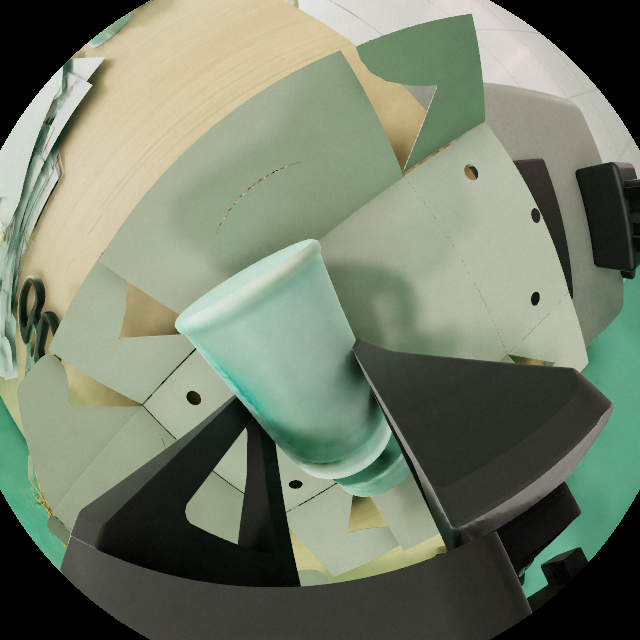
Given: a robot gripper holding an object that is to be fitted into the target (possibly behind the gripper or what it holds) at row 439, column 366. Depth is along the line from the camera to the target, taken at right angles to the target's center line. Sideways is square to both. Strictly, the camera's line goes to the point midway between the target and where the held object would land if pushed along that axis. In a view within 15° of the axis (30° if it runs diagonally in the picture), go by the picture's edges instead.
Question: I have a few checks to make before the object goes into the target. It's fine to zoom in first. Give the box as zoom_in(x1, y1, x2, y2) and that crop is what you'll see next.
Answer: zoom_in(160, 190, 550, 580)
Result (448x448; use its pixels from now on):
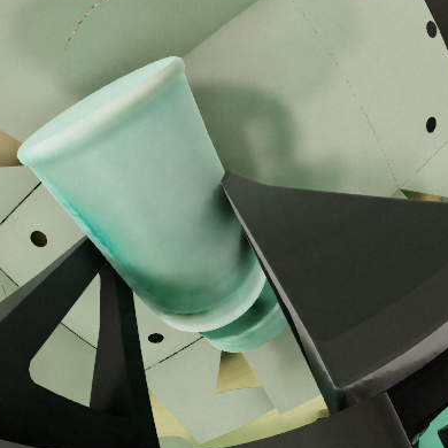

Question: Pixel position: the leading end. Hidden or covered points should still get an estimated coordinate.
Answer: (207, 278)

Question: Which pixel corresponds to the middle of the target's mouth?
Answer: (237, 286)

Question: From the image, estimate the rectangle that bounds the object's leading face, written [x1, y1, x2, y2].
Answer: [153, 233, 267, 332]

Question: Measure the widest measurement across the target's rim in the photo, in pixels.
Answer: 115 px

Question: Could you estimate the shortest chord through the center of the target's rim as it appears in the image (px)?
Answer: 70 px

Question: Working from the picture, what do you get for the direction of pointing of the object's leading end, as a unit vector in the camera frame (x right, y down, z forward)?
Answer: [0.43, 0.82, 0.38]

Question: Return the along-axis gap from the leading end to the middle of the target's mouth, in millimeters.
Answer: 15 mm

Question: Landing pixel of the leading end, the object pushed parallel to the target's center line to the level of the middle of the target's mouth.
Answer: (229, 299)

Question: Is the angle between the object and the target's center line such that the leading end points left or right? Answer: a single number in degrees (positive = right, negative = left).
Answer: -8.5

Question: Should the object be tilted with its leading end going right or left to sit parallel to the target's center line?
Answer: right

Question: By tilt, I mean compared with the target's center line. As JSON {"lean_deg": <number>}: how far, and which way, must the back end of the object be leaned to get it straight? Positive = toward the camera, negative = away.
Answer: {"lean_deg": -14.0}

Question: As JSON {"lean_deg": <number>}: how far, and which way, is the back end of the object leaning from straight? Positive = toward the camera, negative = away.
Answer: {"lean_deg": 14.0}

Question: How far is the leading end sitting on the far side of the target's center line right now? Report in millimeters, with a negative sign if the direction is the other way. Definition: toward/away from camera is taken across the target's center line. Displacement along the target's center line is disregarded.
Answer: -2
